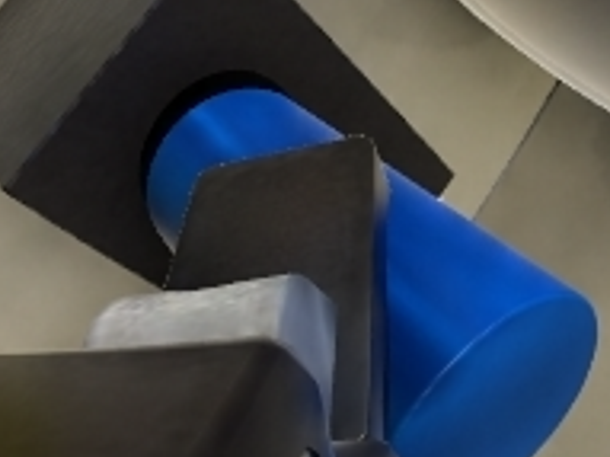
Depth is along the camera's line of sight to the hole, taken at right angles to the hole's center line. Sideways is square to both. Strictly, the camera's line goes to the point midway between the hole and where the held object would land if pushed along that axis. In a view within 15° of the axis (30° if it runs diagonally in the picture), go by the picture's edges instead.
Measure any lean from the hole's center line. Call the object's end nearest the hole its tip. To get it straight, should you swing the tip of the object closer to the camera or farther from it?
closer
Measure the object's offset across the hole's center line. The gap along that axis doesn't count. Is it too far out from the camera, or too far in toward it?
Too far in toward the camera, 3.2 mm.
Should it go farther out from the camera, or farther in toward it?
Farther out from the camera, 3.2 mm.
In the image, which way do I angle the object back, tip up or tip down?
Tip down
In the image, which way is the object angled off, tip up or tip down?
Tip up
